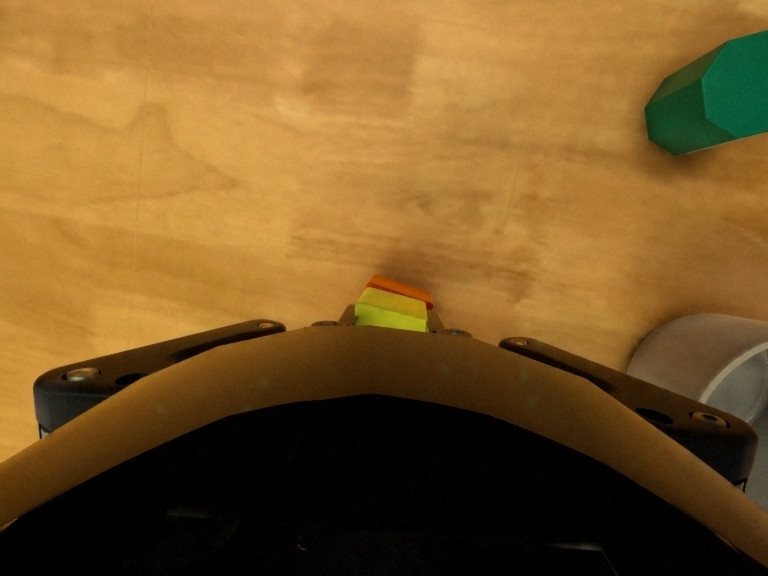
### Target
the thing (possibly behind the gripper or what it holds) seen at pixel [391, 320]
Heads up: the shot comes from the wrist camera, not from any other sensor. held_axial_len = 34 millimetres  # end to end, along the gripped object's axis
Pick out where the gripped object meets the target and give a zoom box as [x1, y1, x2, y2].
[320, 230, 470, 380]
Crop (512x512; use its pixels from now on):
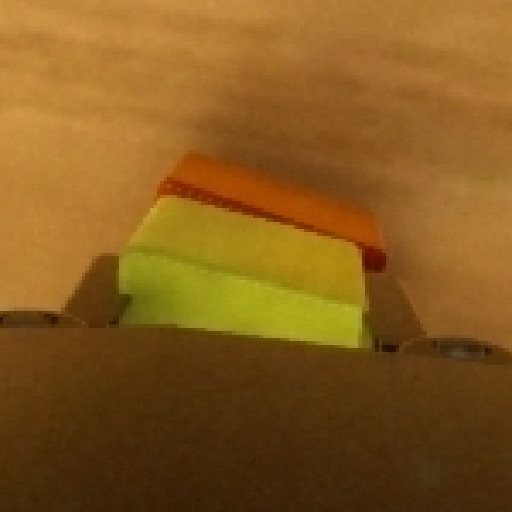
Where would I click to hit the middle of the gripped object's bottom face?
(252, 319)
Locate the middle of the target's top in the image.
(242, 310)
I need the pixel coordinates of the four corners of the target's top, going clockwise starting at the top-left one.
(162, 174), (391, 254), (321, 443), (98, 365)
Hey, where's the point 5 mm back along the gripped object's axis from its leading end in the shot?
(251, 329)
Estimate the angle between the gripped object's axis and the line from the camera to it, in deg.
16°
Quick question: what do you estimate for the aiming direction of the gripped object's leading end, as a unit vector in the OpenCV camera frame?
[0.07, -0.17, 0.98]
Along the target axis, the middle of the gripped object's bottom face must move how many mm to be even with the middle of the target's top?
Unclear from nearly end-on: probably 0 to 10 mm. A side view would help.
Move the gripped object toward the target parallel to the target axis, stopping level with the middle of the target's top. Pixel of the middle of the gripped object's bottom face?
(253, 316)
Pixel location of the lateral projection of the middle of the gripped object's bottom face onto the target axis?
(241, 313)
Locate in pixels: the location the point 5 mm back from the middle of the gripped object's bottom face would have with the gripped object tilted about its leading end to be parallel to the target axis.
(250, 328)
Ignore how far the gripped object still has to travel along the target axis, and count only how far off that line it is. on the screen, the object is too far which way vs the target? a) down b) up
a
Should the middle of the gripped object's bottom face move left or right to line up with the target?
Left
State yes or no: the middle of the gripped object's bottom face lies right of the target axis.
Yes
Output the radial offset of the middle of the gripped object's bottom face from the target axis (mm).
1.7 mm
